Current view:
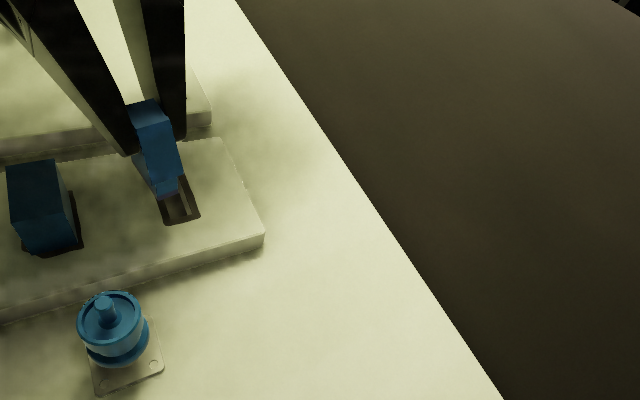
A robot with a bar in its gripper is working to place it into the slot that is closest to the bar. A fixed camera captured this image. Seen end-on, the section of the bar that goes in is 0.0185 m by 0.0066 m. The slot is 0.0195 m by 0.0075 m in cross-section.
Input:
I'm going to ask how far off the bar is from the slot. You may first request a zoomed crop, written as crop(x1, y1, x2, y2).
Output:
crop(60, 90, 250, 280)
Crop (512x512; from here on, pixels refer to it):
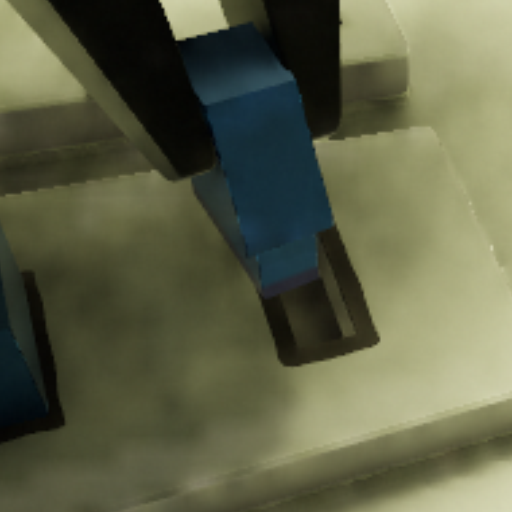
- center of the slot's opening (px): [307, 283]
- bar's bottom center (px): [255, 234]
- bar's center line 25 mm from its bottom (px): [230, 69]
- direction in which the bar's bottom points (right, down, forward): [-0.21, 0.62, 0.76]
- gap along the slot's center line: 13 mm
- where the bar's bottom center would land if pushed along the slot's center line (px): [265, 302]
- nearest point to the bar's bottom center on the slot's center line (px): [300, 216]
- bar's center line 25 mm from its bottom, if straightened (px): [231, 69]

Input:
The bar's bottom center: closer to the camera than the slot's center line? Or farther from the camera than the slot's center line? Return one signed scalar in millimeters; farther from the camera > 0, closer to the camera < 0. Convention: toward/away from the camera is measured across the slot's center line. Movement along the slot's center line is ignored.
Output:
-2

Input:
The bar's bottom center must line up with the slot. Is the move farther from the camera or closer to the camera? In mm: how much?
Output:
farther, 2 mm

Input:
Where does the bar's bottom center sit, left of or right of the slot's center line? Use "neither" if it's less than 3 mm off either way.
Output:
left

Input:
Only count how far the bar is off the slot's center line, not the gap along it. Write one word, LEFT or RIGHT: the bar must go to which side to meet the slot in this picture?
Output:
RIGHT

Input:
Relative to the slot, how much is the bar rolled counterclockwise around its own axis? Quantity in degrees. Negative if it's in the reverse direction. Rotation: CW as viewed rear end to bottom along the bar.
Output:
12

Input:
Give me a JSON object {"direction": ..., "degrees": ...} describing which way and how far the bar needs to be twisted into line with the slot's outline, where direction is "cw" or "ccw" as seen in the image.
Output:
{"direction": "cw", "degrees": 12}
